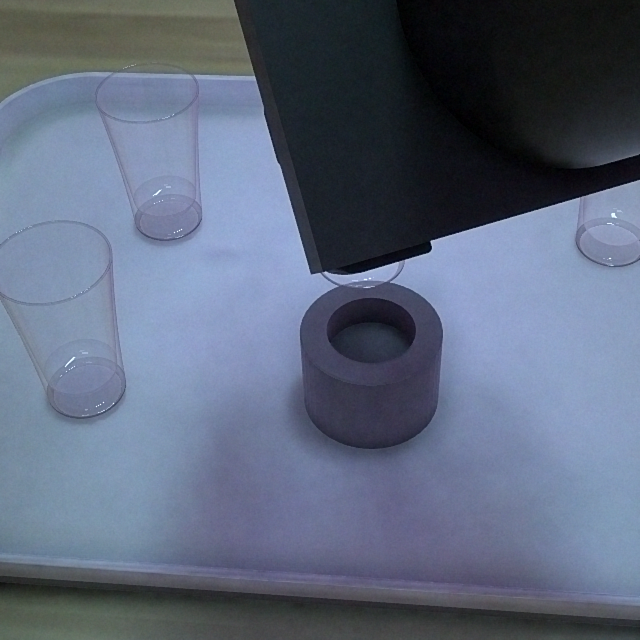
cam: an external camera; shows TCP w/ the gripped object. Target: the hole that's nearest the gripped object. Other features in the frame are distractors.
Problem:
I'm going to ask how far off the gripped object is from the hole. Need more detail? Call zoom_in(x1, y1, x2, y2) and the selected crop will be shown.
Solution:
zoom_in(230, 140, 460, 370)
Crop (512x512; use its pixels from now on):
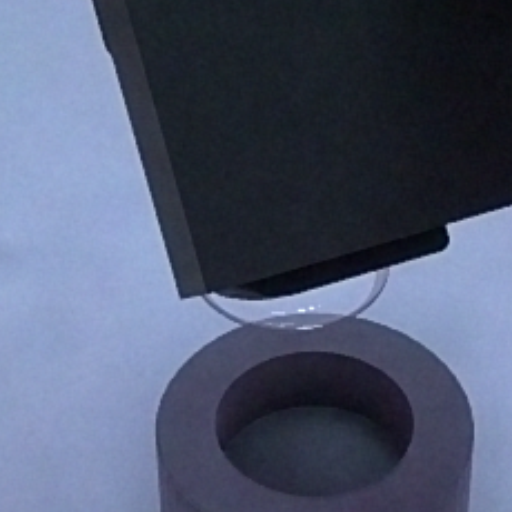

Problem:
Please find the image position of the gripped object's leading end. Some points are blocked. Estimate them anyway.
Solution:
(289, 271)

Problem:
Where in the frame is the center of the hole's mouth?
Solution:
(314, 421)

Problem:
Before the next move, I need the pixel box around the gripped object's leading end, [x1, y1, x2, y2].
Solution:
[189, 208, 388, 339]

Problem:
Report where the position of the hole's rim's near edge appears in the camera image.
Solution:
(314, 496)

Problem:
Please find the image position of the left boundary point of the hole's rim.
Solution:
(214, 422)

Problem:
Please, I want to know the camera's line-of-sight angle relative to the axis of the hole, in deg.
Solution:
43.2

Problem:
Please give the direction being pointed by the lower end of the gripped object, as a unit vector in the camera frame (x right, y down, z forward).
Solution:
[0.02, 0.72, 0.70]

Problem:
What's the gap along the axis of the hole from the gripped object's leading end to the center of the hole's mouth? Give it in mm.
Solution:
27 mm

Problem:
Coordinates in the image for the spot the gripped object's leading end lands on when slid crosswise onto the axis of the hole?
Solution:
(314, 268)

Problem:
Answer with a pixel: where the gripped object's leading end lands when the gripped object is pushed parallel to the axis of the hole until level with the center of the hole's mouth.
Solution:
(290, 425)

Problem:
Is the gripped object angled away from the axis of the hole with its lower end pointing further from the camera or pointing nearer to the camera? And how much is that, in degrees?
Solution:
2.2° nearer

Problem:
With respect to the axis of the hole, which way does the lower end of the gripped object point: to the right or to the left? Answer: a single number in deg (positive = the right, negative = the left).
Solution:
-0.7
